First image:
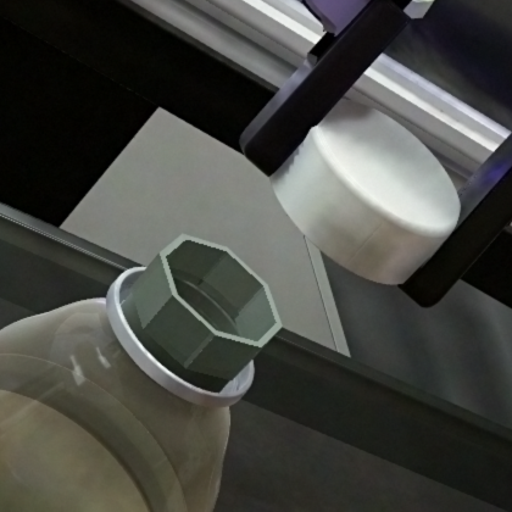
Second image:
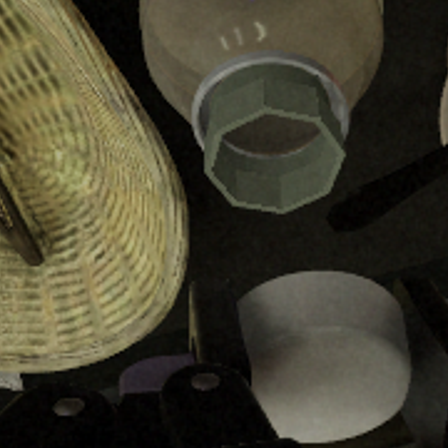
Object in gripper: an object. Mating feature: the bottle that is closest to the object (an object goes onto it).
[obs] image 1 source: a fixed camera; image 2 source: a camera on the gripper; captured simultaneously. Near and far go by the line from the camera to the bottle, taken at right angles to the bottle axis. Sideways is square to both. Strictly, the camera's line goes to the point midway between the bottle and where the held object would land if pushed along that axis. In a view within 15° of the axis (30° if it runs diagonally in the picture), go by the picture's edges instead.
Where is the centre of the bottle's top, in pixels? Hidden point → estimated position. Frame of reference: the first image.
(222, 289)
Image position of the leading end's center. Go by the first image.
(344, 214)
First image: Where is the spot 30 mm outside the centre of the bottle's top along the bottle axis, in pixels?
(314, 187)
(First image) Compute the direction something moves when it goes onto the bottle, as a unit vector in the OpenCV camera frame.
[-0.59, 0.65, 0.48]
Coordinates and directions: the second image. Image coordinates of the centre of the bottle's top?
(275, 163)
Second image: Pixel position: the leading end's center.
(313, 333)
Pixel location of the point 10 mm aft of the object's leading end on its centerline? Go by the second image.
(317, 376)
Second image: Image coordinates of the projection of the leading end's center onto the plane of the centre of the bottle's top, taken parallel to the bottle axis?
(298, 203)
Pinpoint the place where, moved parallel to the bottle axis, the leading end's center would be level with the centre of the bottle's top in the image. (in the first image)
(232, 335)
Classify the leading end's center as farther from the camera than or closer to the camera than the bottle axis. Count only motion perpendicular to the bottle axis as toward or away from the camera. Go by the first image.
closer
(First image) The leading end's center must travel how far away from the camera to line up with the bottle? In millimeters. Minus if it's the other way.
10
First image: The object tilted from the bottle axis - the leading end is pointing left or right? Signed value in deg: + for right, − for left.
1
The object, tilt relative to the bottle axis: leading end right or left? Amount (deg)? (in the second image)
right, 1°
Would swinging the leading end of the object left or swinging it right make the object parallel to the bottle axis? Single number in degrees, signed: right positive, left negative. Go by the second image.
-1
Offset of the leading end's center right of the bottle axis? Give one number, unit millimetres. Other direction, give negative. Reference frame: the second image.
4
